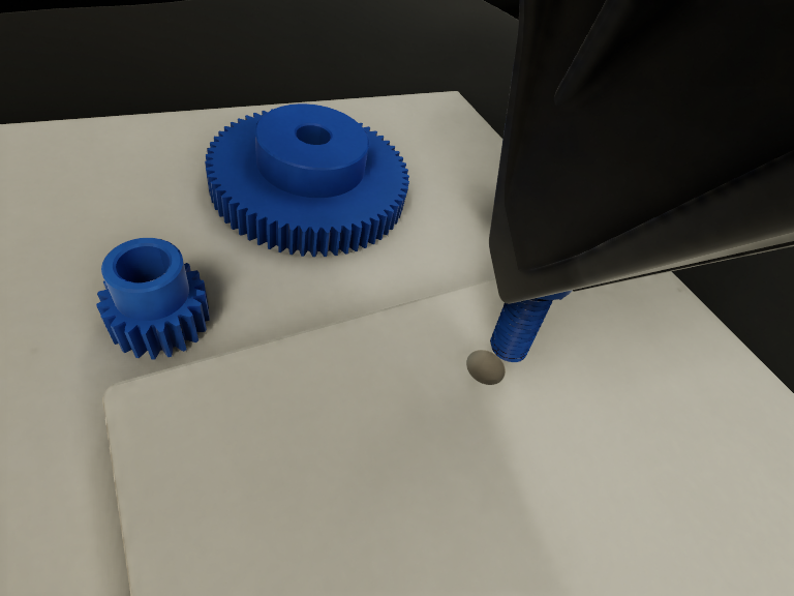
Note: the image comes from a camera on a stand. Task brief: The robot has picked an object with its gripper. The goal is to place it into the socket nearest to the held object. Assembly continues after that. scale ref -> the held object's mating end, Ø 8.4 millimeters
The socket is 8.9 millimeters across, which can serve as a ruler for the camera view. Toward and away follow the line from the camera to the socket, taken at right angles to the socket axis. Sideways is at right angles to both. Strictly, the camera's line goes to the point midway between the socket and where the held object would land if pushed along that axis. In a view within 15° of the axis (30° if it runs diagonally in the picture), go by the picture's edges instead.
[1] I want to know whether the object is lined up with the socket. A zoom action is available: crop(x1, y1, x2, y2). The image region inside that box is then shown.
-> crop(440, 290, 570, 420)
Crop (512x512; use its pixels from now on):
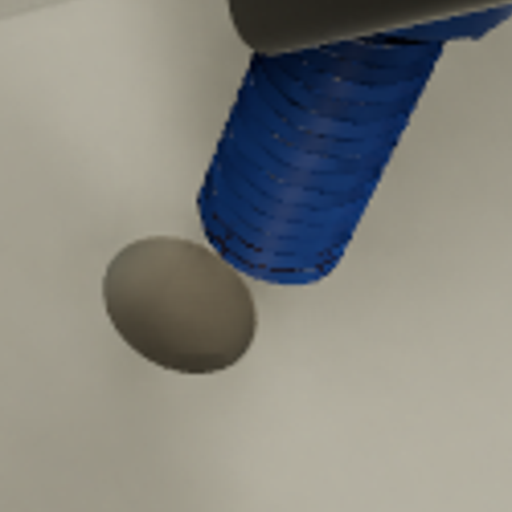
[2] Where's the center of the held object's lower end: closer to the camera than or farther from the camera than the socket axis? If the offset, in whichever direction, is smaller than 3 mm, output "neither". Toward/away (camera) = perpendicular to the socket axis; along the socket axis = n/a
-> neither
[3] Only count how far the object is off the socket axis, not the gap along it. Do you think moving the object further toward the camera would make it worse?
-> No
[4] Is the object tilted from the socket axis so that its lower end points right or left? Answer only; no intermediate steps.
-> right
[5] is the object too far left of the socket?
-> no
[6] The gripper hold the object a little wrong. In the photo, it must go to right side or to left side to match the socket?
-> Left side
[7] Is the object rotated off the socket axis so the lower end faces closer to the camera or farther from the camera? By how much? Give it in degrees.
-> 4 deg closer
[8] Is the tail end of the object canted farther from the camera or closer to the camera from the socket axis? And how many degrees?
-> 4 deg farther
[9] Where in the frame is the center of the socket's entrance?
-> (180, 302)
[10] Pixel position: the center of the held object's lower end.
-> (269, 226)
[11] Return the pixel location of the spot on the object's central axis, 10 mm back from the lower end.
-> (322, 99)
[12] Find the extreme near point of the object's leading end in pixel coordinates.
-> (237, 273)
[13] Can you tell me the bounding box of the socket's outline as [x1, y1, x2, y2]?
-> [105, 236, 254, 371]
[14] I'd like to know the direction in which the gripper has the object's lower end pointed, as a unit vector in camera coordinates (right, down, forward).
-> [-0.11, 0.72, 0.68]
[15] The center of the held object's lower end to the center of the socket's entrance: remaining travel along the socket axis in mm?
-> 8.5 mm
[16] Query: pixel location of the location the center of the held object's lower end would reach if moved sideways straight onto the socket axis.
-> (231, 222)
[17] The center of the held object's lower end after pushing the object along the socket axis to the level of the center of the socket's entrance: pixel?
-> (216, 305)
